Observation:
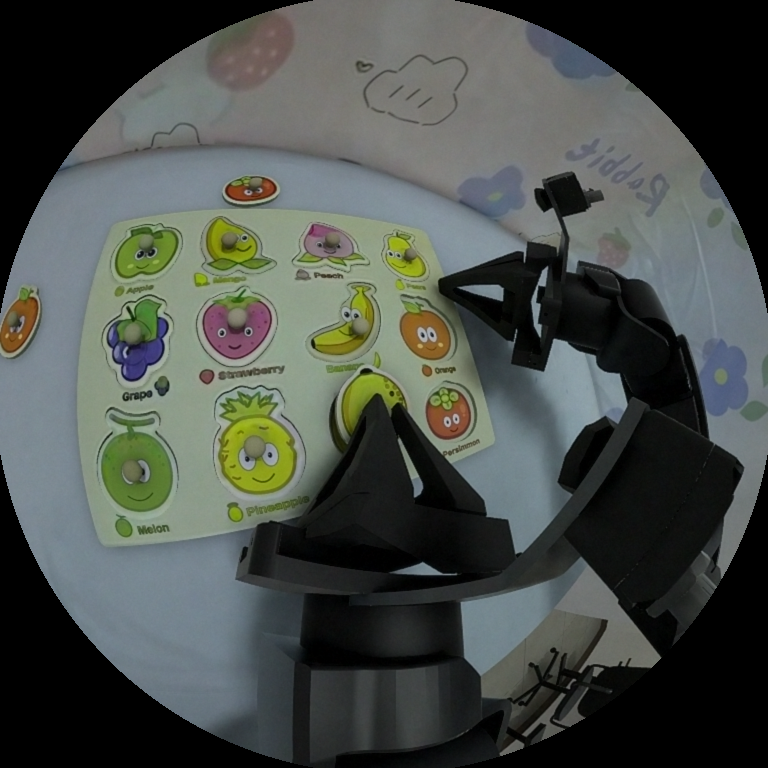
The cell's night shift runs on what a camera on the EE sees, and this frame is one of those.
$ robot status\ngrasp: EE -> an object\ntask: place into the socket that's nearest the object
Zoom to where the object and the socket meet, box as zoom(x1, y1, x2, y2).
zoom(240, 310, 430, 500)
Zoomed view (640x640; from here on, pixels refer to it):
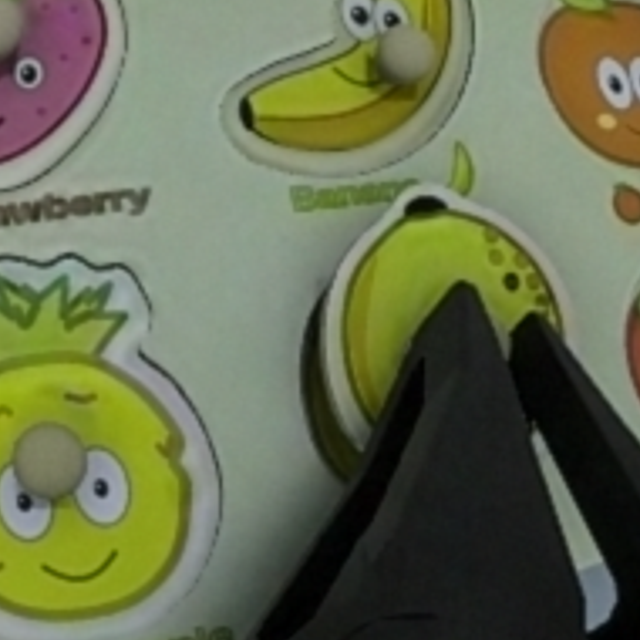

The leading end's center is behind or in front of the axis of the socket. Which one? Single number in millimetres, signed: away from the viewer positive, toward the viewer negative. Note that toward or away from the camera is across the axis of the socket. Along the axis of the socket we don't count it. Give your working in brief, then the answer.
Leading end at (451, 348), socket at (428, 383)
Gap along the axis ≈ 8.6 mm
Pushed straight in, it lands at (431, 356)
Its miss has a component of 12.3 px away from the viewer
Scale that way ≈ 4.86 px/mm
Offset = 12.3 / 4.86 = 2.5 mm
Answer: +2.5

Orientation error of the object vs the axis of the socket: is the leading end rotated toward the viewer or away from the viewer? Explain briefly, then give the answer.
Leading end at (451, 348)
10 mm back along its center line: (475, 342)
If it were straight, that would be at (477, 338)
The difference has a component of 2.5 px toward the viewer
At about 5.2 px/mm, that's 2.5 / 5.2 = 0.5 mm
Its back end leans asin(0.5 / 10) = 3° that way, so its leading end points away from the viewer
Answer: Away

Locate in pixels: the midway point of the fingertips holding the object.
(482, 319)

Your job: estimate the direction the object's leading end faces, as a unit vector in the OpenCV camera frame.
[-0.44, 0.20, 0.88]
